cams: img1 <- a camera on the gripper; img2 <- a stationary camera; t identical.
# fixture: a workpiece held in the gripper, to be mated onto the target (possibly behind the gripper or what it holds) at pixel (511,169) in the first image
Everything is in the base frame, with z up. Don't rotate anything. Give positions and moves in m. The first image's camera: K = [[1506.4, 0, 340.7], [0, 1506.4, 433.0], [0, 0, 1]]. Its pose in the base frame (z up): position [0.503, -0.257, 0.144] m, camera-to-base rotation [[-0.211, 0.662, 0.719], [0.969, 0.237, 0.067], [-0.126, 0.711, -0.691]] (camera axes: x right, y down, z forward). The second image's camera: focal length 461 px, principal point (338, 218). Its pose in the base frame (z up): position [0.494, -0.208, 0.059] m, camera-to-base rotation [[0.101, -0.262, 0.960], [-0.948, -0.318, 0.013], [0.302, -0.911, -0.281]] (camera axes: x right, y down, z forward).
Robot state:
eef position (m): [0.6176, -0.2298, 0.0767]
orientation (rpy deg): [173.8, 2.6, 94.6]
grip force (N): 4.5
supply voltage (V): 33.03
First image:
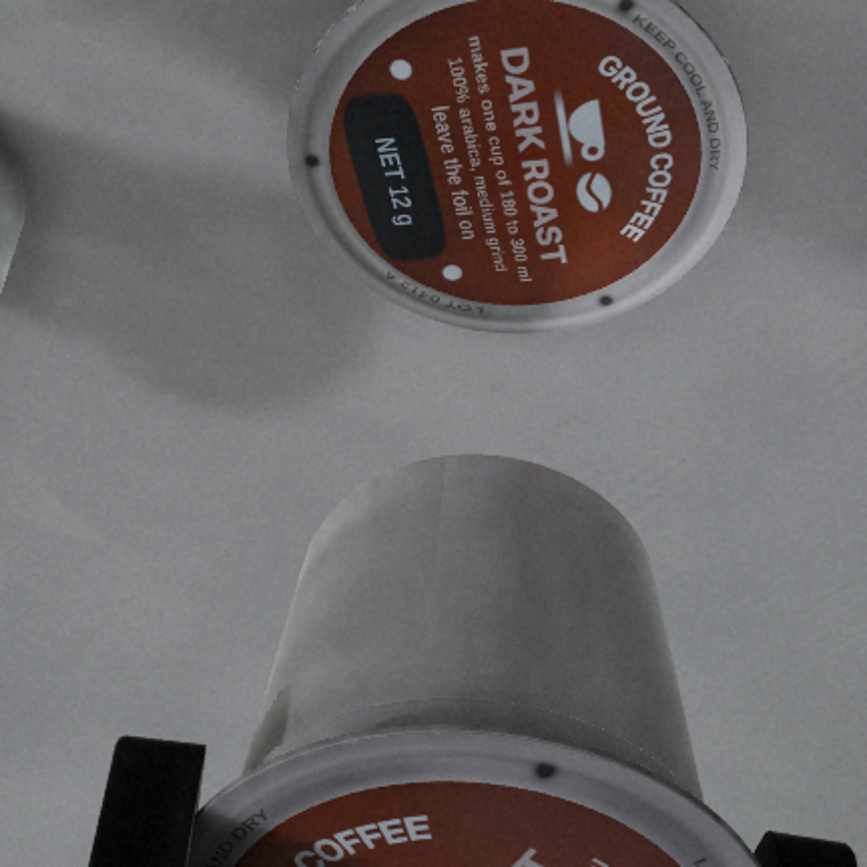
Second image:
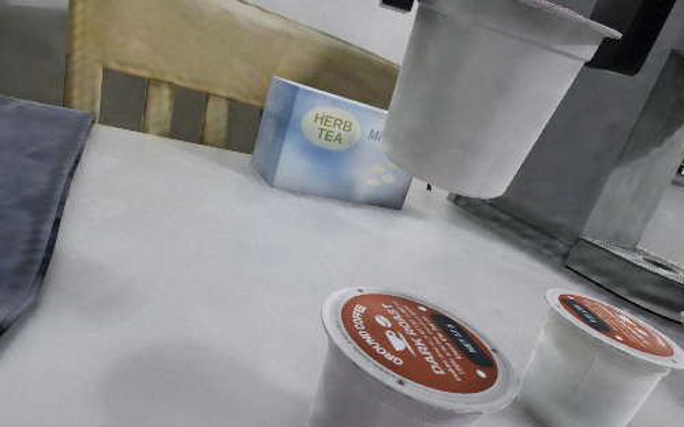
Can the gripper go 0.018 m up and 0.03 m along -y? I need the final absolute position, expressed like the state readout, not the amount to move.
[0.6176, -0.2598, 0.0947]
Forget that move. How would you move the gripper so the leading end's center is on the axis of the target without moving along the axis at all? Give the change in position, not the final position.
[-0.0262, -0.0061, 0.0000]
